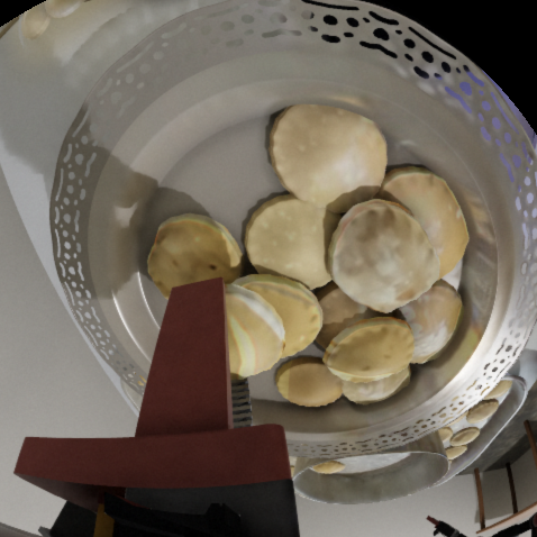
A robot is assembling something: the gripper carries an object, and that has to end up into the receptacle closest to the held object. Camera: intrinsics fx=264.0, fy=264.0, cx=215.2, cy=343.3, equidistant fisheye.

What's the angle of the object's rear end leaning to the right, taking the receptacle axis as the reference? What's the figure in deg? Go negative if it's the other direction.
+6
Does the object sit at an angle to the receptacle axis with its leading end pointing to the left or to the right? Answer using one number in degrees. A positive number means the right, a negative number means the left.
-6
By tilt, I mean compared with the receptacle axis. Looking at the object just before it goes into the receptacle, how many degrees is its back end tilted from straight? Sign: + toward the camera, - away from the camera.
-2°
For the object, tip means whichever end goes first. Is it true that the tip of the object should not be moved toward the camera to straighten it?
Yes
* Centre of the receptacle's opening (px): (283, 321)
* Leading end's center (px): (229, 338)
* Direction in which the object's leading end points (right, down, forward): [0.18, -0.72, 0.67]
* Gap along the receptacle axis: 20.3 mm
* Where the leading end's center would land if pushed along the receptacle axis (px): (238, 311)
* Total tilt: 6°
